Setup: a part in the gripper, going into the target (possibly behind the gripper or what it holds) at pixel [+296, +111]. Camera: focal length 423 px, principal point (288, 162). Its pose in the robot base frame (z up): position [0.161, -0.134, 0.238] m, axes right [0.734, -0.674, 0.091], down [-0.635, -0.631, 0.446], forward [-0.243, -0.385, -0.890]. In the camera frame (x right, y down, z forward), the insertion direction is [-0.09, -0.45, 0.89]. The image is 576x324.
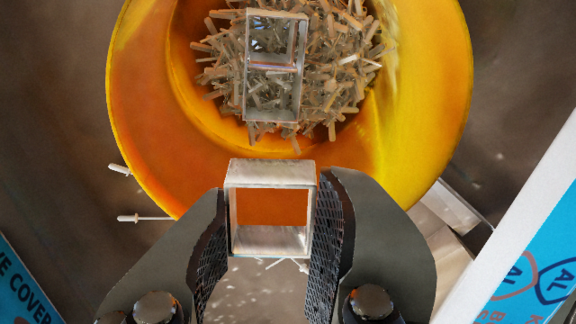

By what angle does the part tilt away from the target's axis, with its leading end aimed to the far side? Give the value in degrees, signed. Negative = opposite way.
-2
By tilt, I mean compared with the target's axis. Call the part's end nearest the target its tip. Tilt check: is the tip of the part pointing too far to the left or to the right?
right
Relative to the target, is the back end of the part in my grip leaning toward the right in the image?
No
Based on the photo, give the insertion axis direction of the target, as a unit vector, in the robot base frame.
[0.00, 0.00, -1.00]
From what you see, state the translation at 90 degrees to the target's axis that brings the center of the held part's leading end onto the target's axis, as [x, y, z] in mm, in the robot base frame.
[21.1, 9.5, 0.0]
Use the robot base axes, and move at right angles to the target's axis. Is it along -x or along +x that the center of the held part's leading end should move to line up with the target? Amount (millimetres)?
21.1 mm +x
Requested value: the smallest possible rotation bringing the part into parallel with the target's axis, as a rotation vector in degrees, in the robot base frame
[2, 6, 0]
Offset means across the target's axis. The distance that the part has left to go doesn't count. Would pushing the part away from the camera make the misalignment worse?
Yes
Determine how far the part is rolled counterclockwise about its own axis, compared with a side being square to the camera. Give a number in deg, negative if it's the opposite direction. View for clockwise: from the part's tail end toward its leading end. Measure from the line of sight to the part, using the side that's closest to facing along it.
+3
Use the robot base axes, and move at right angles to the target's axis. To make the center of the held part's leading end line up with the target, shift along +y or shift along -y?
+y
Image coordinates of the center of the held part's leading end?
(272, 195)
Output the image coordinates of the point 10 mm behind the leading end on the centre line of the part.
(270, 215)
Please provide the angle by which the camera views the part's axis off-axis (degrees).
34
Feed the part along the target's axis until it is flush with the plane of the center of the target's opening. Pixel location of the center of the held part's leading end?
(269, 170)
